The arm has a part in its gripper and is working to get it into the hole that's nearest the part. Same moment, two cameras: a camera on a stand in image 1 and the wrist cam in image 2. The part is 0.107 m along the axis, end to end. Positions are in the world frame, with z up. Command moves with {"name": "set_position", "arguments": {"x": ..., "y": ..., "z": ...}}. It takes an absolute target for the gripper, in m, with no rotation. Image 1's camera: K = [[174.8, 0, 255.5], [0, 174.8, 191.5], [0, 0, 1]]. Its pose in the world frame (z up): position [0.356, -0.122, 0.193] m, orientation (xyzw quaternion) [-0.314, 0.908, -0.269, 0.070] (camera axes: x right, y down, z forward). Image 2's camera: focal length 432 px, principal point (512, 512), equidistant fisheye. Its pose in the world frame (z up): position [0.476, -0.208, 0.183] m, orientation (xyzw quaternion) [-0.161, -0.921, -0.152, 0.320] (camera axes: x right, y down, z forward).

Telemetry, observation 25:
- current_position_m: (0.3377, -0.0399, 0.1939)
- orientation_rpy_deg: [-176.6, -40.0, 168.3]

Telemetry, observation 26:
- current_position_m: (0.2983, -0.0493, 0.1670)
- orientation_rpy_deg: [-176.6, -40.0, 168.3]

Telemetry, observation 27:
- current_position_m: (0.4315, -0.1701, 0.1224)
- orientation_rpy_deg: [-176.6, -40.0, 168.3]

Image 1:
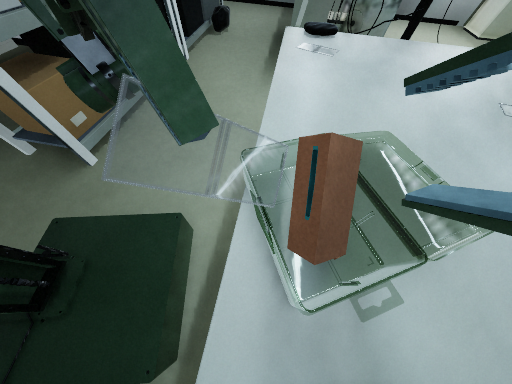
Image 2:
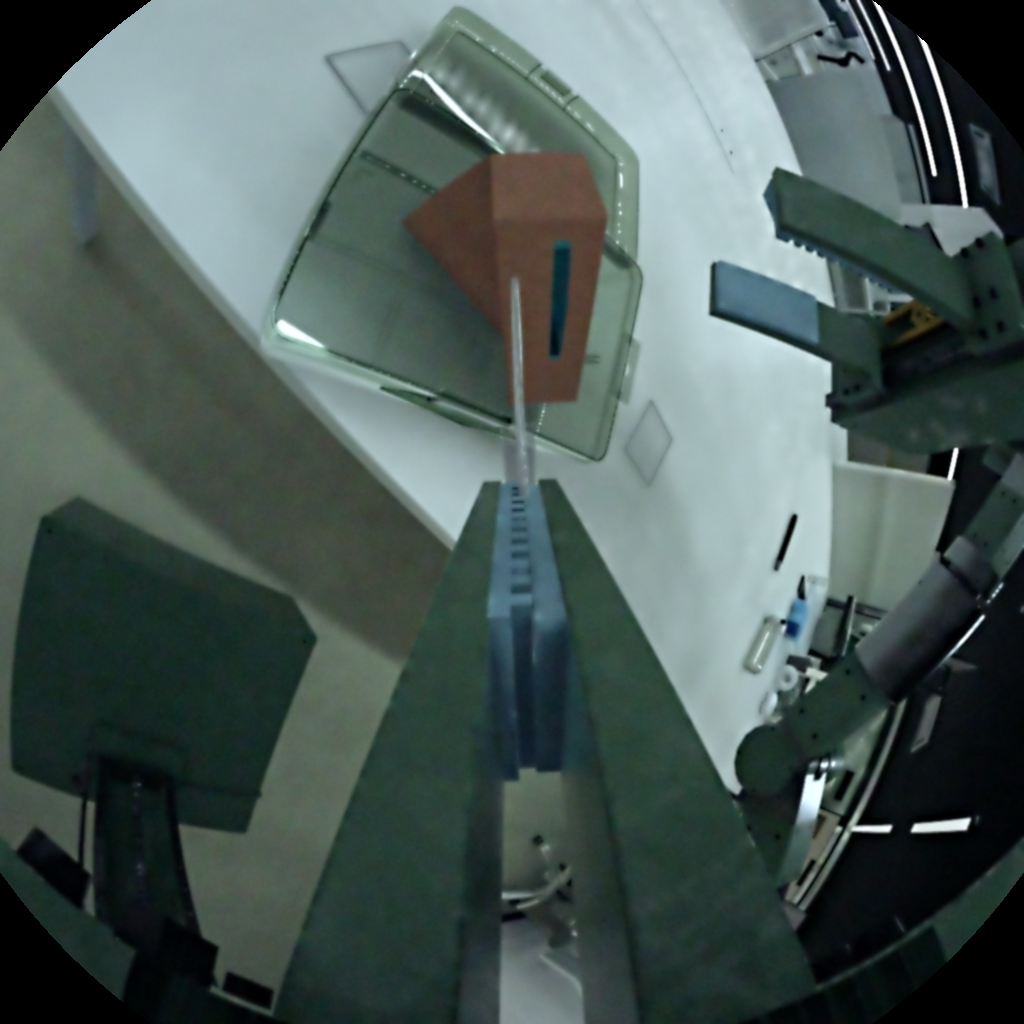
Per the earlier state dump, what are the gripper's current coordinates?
(0.4315, -0.1701, 0.1224)

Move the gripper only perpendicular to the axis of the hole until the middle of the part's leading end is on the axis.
{"name": "set_position", "arguments": {"x": 0.4189, "y": -0.1658, "z": 0.1297}}
